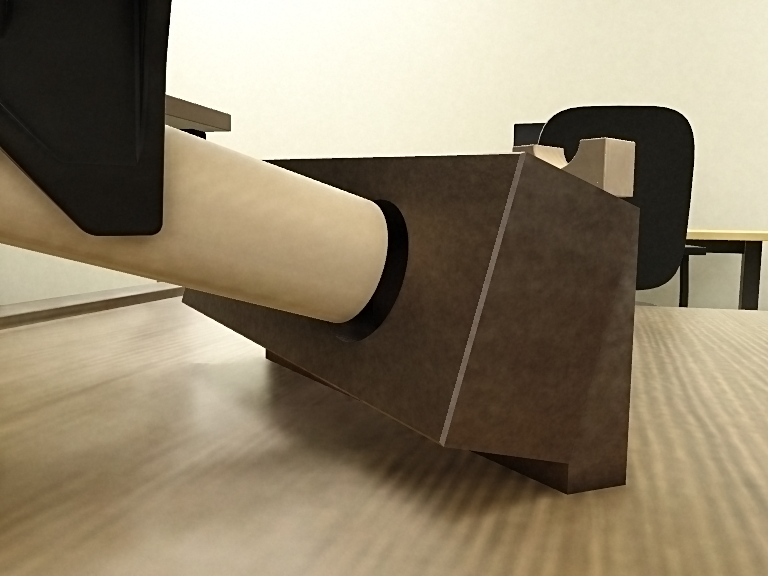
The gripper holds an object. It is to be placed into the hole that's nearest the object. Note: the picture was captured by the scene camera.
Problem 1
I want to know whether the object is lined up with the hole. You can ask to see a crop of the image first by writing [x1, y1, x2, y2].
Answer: [100, 50, 440, 390]
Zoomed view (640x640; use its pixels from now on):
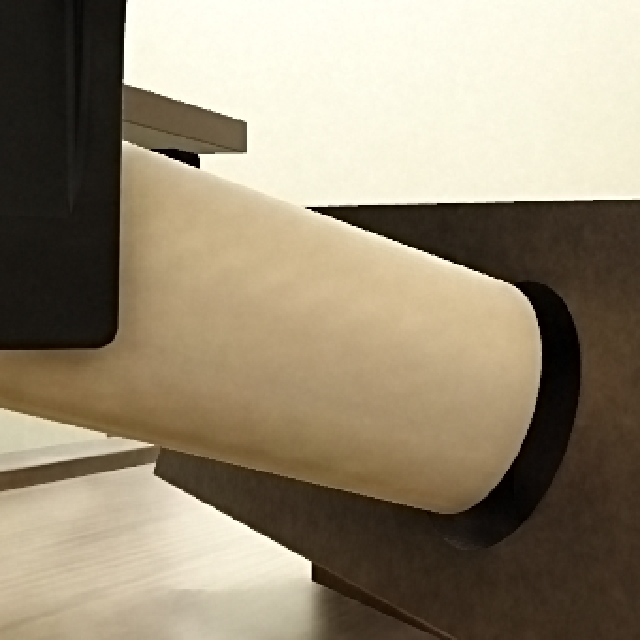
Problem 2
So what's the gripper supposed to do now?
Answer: Shift the object 5 mm towards the camera. Then slide it straight in.
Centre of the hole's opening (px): [493, 414]
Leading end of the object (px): [469, 397]
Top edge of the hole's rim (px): [533, 281]
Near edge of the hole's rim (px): [570, 437]
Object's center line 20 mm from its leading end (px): [324, 353]
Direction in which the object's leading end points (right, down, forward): [0.79, 0.23, 0.56]
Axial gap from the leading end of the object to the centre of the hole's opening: 1 mm
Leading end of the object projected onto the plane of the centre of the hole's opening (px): [475, 399]
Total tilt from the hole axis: 0 degrees
